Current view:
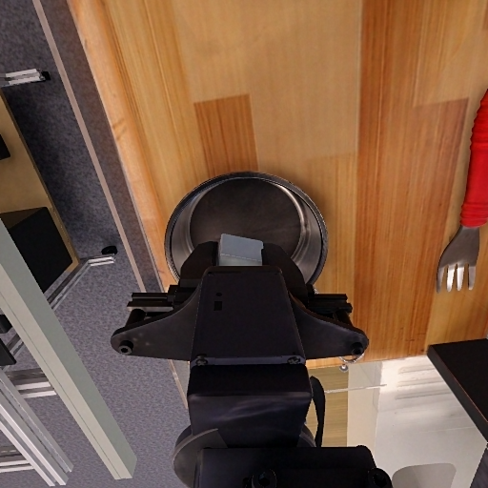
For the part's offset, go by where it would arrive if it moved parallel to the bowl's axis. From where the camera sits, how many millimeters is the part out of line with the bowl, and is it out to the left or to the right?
4.8 mm, to the left
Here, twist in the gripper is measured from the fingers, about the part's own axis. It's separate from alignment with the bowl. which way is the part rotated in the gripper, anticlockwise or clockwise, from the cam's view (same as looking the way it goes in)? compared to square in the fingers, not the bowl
clockwise
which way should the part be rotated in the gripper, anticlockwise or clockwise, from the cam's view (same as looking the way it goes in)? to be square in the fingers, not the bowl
anticlockwise
